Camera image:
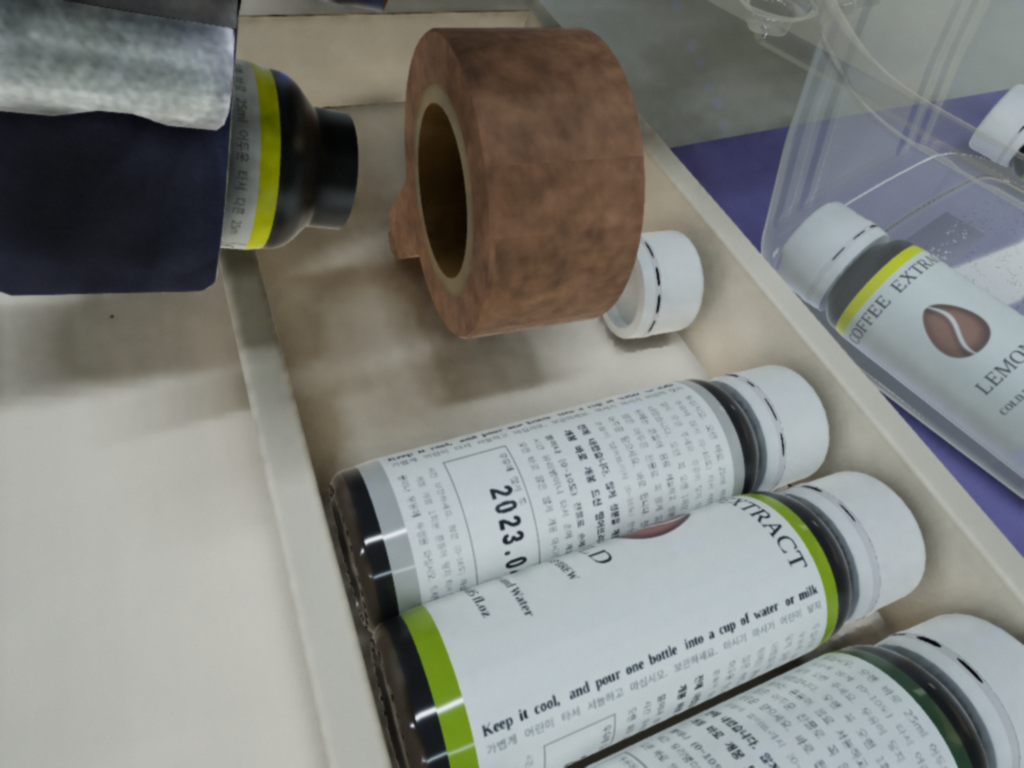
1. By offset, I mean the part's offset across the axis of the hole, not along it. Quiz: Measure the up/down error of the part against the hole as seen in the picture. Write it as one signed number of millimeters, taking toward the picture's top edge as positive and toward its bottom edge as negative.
+4.2 mm
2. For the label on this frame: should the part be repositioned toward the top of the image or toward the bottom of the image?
Bottom
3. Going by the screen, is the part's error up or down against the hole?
The error is up on the screen.
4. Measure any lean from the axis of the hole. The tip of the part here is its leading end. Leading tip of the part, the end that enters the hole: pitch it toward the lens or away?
Toward the lens
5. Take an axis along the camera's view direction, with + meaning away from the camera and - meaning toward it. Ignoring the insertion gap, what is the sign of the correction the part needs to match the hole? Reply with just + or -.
+
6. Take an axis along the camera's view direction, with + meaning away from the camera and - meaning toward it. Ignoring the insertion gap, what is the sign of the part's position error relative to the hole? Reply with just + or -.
-
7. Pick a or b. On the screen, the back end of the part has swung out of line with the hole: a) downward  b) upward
b
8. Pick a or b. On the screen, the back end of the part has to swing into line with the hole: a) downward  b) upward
a
